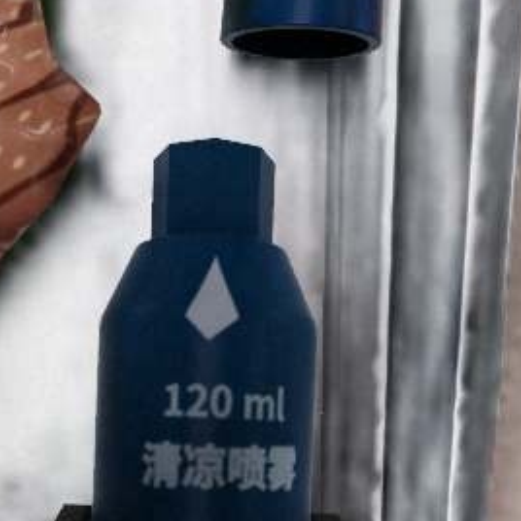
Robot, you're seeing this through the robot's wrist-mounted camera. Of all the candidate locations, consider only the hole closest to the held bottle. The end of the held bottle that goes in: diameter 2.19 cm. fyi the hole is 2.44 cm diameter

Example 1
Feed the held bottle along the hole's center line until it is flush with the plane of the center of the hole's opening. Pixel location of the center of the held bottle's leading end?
(219, 45)
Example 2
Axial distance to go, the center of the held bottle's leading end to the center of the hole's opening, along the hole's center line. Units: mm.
20.4 mm
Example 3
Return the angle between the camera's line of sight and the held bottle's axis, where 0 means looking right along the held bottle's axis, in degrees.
70°
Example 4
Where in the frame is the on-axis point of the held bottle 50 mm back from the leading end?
(204, 419)
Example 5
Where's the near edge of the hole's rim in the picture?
(304, 28)
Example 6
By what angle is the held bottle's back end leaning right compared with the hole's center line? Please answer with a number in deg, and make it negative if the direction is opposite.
1
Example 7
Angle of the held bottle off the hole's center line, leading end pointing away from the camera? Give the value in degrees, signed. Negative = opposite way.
16
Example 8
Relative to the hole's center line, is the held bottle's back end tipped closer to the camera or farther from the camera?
Closer
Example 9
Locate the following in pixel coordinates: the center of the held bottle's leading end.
(214, 161)
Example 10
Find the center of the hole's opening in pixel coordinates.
(299, 45)
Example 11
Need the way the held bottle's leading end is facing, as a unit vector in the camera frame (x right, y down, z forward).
[0.04, -1.00, -0.01]
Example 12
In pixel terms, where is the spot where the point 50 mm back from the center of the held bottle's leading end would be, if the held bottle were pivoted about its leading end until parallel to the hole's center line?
(203, 411)
